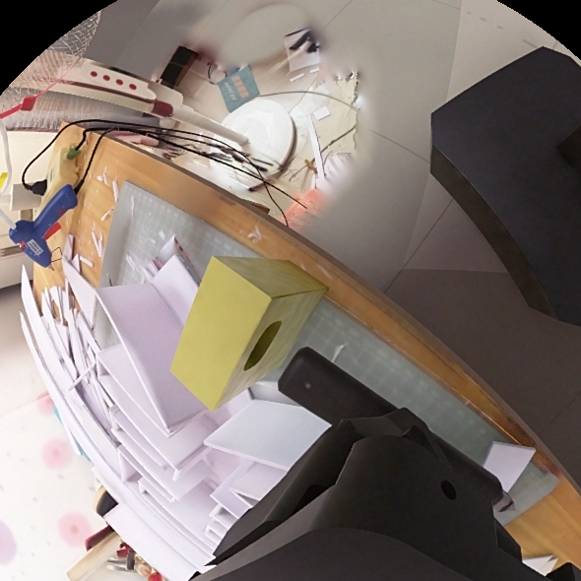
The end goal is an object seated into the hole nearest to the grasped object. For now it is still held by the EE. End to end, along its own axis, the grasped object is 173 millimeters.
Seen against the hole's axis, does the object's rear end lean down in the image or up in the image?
up
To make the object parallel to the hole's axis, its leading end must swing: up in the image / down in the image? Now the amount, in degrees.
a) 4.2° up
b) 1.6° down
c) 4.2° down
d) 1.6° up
a
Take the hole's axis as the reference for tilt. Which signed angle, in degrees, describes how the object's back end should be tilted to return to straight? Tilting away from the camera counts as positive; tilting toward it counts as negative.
-7.6°
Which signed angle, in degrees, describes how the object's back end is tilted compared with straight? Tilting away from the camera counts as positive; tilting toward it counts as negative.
+7.6°
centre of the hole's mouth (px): [262, 346]
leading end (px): [288, 365]
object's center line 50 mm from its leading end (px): [378, 425]
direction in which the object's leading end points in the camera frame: [-0.83, -0.56, 0.00]
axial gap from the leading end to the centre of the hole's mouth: 13 mm
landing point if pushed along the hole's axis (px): [265, 347]
